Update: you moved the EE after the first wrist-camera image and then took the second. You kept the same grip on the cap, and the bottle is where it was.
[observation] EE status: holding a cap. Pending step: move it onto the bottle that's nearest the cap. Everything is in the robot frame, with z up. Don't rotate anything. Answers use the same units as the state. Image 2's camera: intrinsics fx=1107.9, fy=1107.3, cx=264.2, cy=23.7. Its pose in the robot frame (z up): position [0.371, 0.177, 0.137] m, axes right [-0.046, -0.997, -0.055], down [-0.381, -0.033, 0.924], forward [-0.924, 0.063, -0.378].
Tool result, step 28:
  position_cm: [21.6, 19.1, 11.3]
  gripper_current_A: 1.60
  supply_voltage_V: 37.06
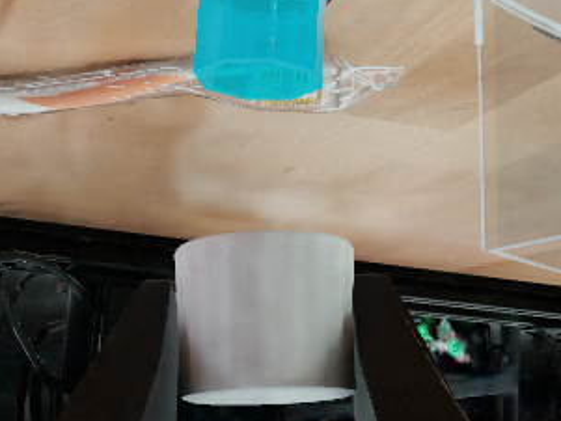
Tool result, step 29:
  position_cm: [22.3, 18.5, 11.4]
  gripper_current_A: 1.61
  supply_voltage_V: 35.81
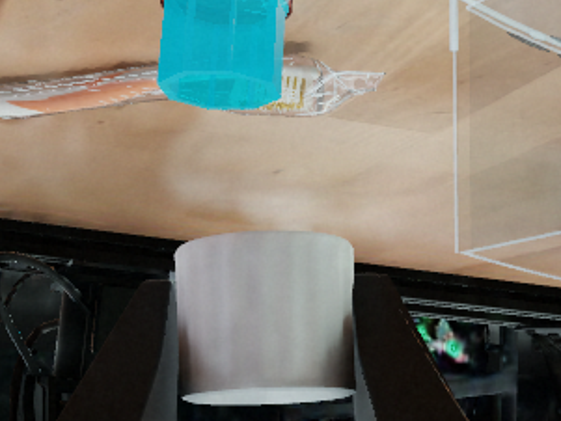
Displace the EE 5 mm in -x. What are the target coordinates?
[21.8, 18.5, 11.4]
